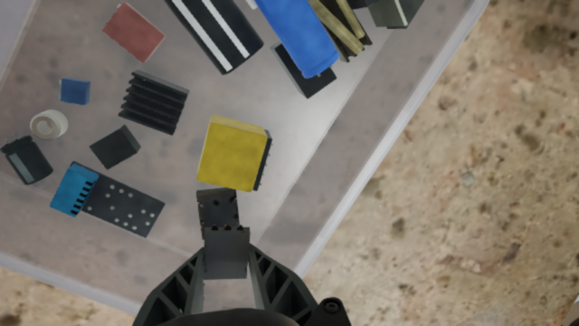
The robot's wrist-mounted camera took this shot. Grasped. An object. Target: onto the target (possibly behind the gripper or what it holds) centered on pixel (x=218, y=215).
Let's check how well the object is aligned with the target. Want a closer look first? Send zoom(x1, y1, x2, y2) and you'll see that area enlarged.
zoom(170, 160, 300, 290)
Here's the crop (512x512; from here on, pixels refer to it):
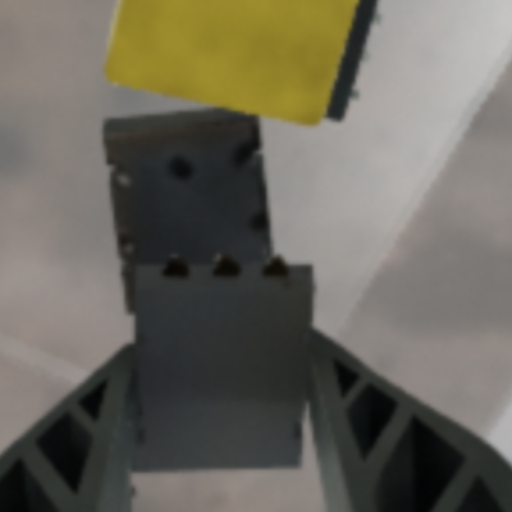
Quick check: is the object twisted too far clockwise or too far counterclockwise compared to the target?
clockwise
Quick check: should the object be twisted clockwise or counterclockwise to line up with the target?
counterclockwise
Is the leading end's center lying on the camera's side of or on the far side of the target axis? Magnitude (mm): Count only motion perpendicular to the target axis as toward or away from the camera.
7 mm to the far side
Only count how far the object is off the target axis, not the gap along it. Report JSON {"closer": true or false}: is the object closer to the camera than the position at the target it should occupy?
{"closer": false}
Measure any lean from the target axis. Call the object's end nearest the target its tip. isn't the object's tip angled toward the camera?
yes
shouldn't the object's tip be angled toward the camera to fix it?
no
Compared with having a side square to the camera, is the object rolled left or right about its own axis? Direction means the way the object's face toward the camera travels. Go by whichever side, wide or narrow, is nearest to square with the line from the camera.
right
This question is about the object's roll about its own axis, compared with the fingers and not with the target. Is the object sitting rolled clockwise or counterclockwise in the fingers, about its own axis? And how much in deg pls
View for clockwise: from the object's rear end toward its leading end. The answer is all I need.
6° clockwise
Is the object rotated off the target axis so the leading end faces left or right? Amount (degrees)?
1° left
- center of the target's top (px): (192, 217)
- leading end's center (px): (220, 355)
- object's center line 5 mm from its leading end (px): (221, 383)
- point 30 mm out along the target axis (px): (188, 337)
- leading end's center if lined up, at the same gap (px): (189, 304)
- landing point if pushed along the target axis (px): (219, 264)
